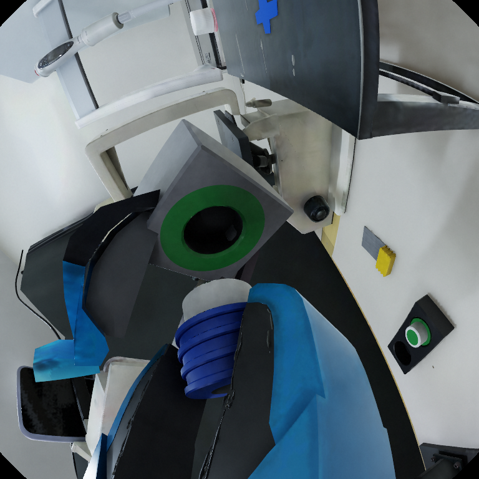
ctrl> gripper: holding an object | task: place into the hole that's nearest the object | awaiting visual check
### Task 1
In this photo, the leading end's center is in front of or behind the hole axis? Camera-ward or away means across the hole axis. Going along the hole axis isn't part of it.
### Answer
behind
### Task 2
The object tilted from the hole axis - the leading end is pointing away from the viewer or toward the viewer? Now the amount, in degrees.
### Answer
0°
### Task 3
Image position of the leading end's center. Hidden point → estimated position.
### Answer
(217,299)
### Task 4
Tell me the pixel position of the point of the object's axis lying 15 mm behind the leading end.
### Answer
(226,329)
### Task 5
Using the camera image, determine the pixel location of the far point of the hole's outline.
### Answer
(221,255)
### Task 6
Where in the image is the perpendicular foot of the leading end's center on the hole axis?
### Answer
(236,285)
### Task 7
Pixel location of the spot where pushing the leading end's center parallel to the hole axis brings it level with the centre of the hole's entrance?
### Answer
(200,247)
